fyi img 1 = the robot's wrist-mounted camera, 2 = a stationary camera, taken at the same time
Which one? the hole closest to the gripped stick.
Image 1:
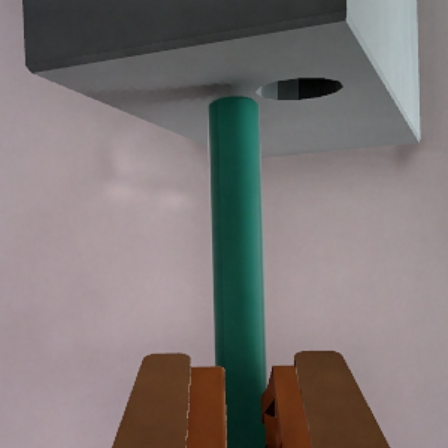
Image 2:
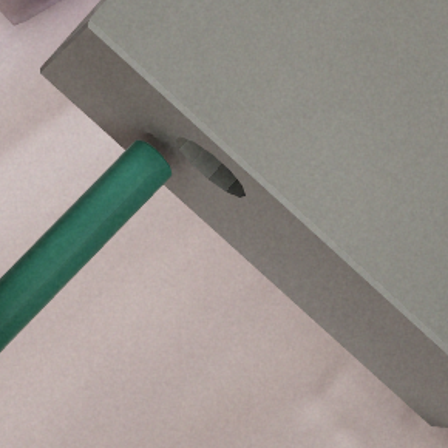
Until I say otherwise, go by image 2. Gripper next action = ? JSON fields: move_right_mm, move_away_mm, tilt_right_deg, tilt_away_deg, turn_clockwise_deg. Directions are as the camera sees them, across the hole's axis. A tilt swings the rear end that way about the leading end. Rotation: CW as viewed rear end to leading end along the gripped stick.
{"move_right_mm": 4.7, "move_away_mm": -5.1, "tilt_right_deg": 3, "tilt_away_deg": 1, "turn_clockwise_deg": 0}
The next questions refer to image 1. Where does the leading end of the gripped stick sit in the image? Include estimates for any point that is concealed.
(233, 102)
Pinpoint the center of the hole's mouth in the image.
(299, 89)
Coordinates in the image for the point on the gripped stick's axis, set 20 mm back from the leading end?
(238, 308)
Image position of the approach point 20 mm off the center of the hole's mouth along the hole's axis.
(305, 290)
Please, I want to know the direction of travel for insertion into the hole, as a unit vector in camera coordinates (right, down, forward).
[-0.04, -1.00, -0.03]
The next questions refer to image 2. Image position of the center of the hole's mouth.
(210, 167)
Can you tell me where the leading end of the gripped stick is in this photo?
(155, 155)
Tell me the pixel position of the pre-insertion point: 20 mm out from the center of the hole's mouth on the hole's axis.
(75, 325)
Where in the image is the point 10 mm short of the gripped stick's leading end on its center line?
(85, 227)
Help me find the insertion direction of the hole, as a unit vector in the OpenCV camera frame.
[0.64, -0.75, 0.19]
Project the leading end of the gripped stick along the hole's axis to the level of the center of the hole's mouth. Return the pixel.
(165, 144)
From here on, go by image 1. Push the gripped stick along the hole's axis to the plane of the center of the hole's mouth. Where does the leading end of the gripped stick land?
(232, 87)
